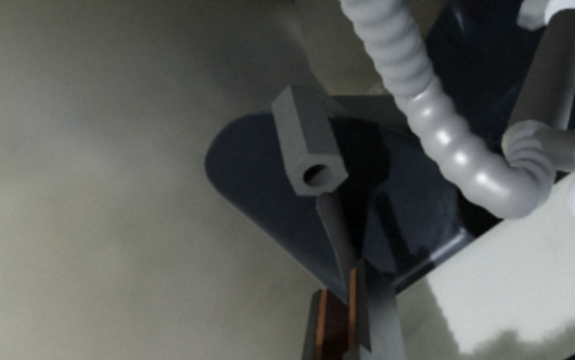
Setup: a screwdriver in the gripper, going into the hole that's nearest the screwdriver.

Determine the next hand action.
Tilt the screwdriver's rear end 4° to the left and 7° nearer to the camera, pivoting on its leading end. Then slide it straight in.

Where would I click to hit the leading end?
[324, 195]

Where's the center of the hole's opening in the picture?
[318, 176]

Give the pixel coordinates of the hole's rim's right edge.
[333, 171]

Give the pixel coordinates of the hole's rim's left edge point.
[303, 180]

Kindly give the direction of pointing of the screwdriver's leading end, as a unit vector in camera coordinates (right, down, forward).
[-0.30, -0.70, 0.64]

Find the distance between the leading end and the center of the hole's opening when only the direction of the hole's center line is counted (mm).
12.1 mm

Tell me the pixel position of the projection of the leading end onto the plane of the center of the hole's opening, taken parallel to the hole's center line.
[318, 175]
